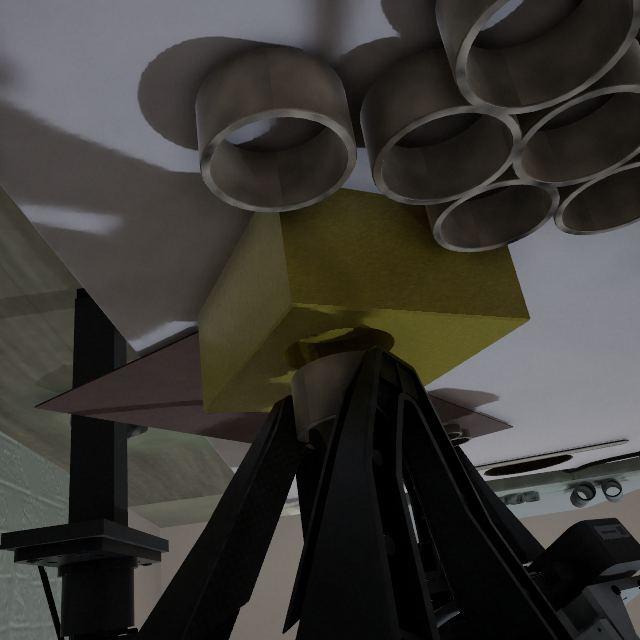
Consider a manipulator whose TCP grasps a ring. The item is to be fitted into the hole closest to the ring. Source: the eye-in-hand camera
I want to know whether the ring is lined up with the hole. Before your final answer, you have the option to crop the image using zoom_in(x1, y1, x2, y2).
zoom_in(230, 250, 460, 480)
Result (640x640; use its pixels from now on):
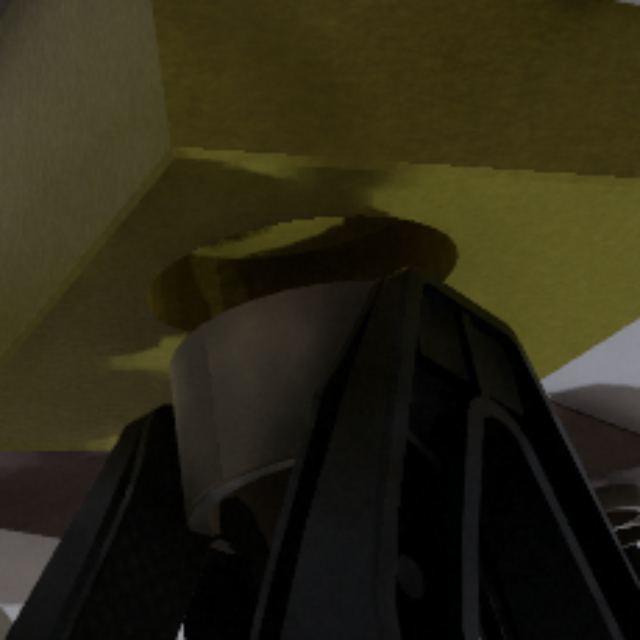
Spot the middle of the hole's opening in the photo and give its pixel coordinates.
(302, 281)
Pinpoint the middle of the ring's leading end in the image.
(325, 352)
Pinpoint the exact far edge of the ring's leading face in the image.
(334, 410)
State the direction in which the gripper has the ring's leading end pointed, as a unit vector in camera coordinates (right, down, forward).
[-0.12, -0.86, 0.49]
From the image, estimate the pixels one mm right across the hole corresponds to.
12.0
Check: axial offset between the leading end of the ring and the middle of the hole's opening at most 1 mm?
No
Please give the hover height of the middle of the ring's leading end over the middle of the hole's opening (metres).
0.0066
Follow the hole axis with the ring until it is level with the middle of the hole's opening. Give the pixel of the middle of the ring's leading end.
(313, 278)
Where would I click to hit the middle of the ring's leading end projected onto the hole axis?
(315, 355)
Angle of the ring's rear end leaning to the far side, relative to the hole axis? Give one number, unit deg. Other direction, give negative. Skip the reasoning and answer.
-5.4
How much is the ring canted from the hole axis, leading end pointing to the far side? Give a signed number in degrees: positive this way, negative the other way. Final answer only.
5.4
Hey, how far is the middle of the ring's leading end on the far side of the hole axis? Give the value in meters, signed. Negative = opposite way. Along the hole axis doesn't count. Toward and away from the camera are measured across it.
-0.0004
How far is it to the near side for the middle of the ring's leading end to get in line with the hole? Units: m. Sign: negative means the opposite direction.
-0.0004
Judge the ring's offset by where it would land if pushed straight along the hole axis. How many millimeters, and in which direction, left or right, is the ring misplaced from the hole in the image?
0.9 mm, right
